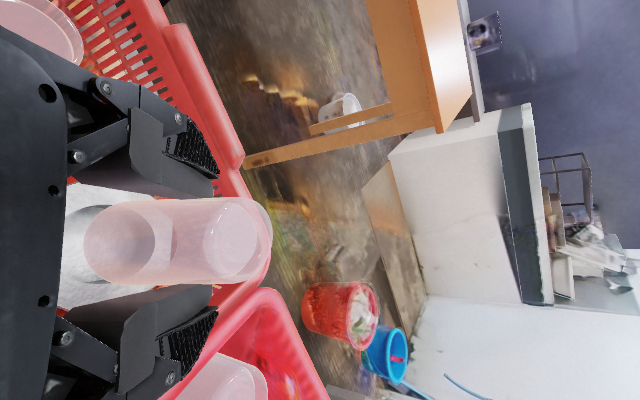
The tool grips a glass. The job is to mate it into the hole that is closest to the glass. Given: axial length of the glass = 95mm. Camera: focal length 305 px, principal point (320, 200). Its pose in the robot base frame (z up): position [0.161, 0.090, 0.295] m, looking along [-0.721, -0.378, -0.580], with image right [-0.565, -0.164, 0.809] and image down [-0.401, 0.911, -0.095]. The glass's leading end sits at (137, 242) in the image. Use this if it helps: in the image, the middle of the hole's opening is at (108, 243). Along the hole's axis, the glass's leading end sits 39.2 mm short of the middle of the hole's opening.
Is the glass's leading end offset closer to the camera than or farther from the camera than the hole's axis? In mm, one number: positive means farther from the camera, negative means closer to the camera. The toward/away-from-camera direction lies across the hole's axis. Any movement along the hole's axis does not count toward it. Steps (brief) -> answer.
Leading end at (137, 242), hole at (108, 243)
Gap along the axis ≈ 39.2 mm
Pushed straight in, it lands at (113, 243)
Its miss has a component of 5.0 px farther from the camera
Scale that way ≈ 1.52 px/mm
Offset = 5.0 / 1.52 = 3.3 mm
Final answer: +3.3
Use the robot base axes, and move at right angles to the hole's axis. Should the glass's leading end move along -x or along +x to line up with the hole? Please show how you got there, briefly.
Move down in the image ≈ 0.3 mm, along [-0.33, 0.94, 0.00]
Move farther from the camera ≈ -3.3 mm, along [-0.94, -0.33, 0.00]
x: 0.3 × -0.33 + -3.3 × -0.94 = 3.0 mm
Final answer: +x
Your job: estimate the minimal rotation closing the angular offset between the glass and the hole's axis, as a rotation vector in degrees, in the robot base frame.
[-3, 10, 0]
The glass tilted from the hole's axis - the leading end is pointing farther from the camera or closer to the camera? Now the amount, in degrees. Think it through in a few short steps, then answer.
If it were straight, the glass would be seen about 23° from end-on
It's seen about 33° from end-on
Its tail end leans 33 - 23 = 10° farther from the camera, so its leading end points closer to the camera
Final answer: Closer, 10 degrees
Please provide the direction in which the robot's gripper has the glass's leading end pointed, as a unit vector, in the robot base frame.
[0.17, 0.04, -0.98]
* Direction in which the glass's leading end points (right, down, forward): [-0.90, 0.07, 0.43]
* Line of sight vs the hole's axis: 19 degrees
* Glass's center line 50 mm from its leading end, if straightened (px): (176, 240)
